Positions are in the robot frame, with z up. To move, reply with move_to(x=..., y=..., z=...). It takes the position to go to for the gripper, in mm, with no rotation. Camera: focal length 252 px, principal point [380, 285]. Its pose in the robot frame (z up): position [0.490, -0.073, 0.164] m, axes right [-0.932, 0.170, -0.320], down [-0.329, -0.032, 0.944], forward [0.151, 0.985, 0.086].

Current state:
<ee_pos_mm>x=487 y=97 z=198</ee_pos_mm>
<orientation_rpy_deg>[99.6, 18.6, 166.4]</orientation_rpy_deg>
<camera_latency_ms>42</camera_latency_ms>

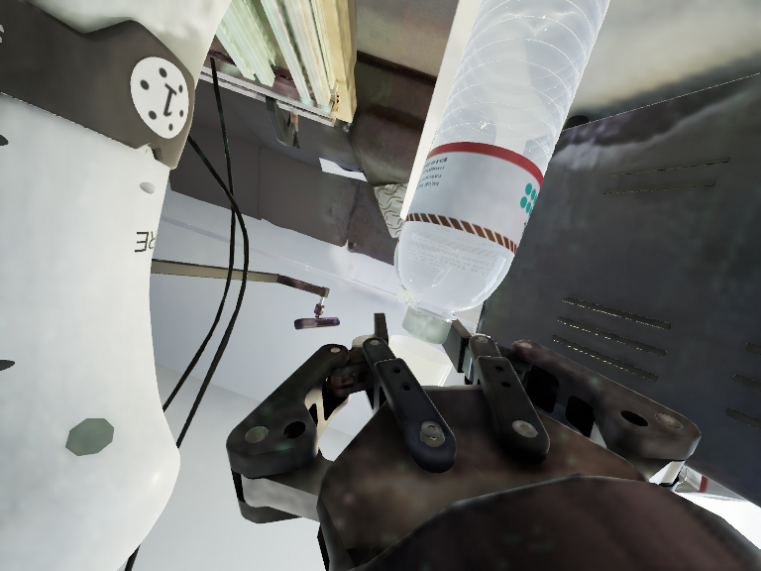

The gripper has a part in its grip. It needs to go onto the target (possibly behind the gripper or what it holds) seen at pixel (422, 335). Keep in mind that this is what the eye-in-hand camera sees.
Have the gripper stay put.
move_to(x=487, y=97, z=198)
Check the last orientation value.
[99.6, 18.6, 166.4]
